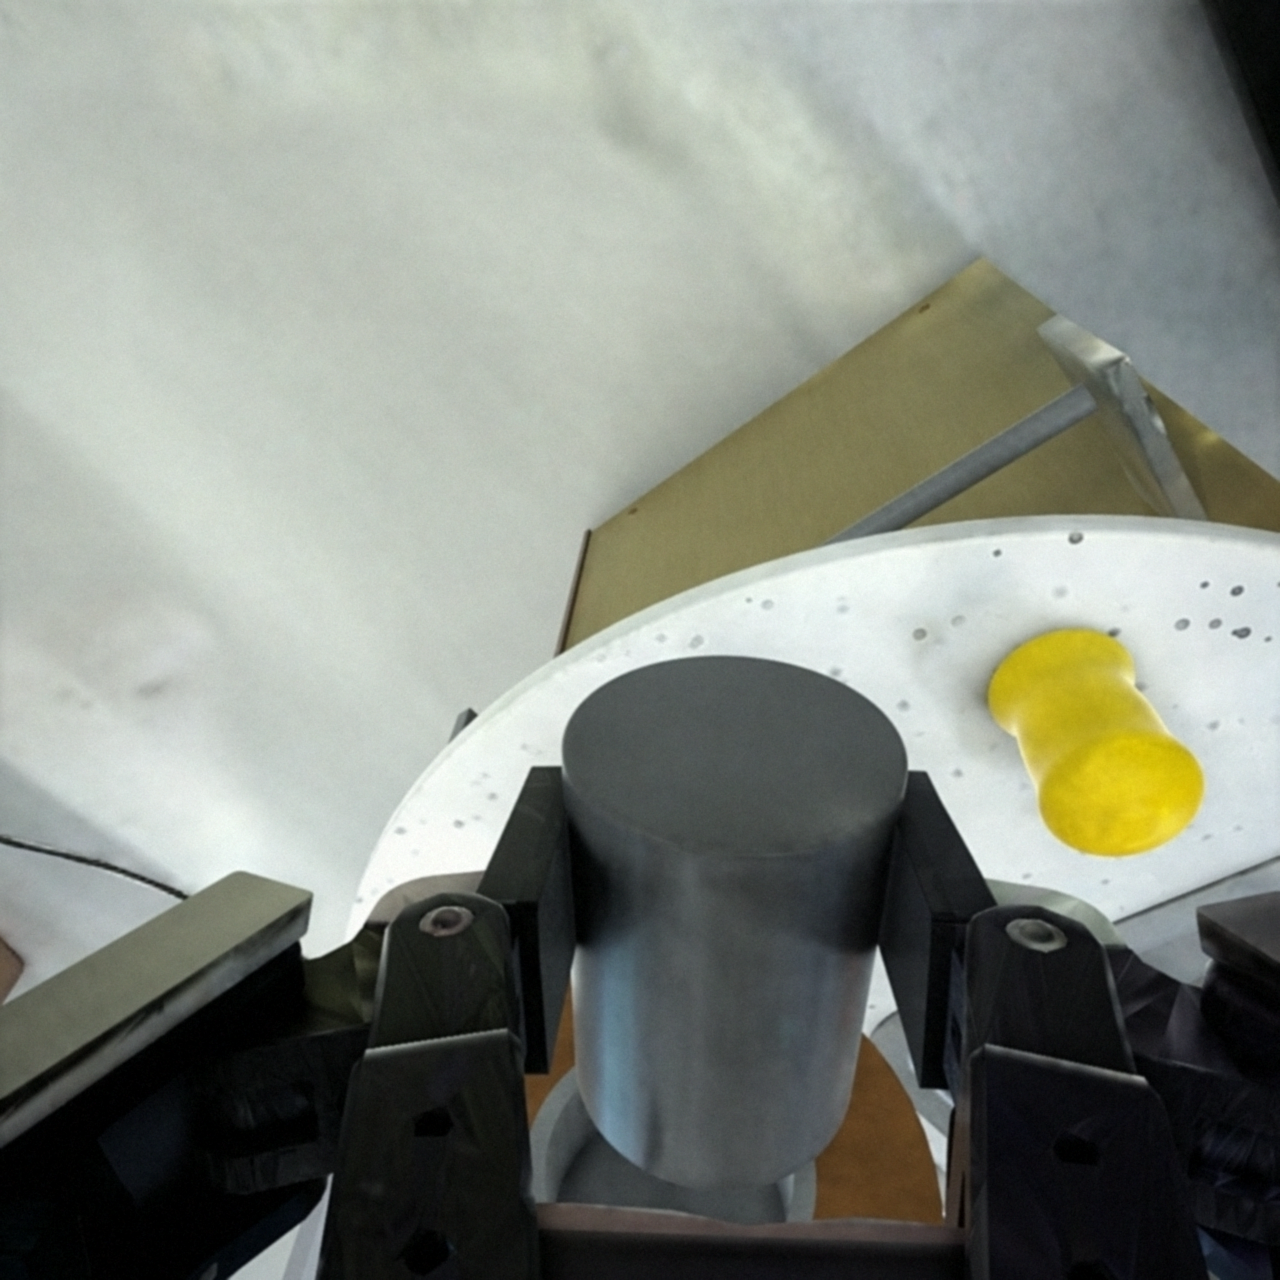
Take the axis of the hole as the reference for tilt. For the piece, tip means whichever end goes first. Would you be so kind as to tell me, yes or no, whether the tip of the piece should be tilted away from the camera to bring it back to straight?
Yes

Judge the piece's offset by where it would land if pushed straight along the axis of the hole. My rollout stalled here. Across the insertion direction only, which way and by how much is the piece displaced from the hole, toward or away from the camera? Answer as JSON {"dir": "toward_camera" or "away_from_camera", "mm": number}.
{"dir": "toward_camera", "mm": 0.7}

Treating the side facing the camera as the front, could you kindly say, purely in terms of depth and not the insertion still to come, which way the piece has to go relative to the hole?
Toward the back

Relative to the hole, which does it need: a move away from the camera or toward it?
away

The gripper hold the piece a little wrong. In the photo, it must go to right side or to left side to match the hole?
Left side
